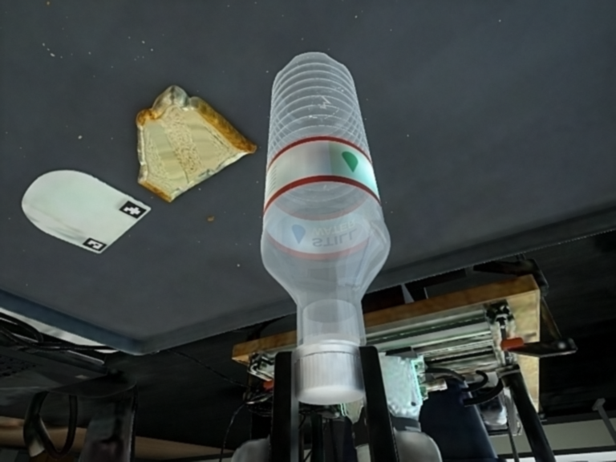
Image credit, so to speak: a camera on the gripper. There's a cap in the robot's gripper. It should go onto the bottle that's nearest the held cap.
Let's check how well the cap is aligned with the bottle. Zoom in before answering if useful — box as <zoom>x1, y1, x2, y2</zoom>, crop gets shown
<zoom>280, 320, 410, 450</zoom>
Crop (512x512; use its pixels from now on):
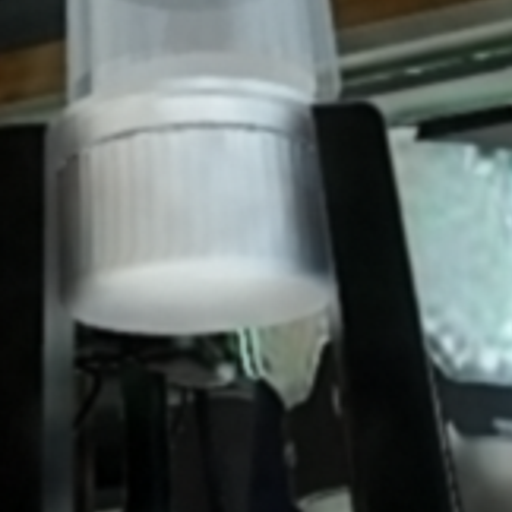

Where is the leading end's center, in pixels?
(187, 123)

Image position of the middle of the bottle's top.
(203, 95)

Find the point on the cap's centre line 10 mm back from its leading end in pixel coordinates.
(194, 231)

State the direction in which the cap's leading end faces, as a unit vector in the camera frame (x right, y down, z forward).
[-0.03, -0.79, 0.61]

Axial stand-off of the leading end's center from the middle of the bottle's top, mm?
2.5 mm

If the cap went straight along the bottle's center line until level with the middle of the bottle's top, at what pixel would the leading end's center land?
(185, 97)

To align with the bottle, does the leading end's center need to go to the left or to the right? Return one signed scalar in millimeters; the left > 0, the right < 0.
-1.8

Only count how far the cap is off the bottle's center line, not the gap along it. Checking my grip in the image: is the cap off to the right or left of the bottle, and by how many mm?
Left, 1.8 mm
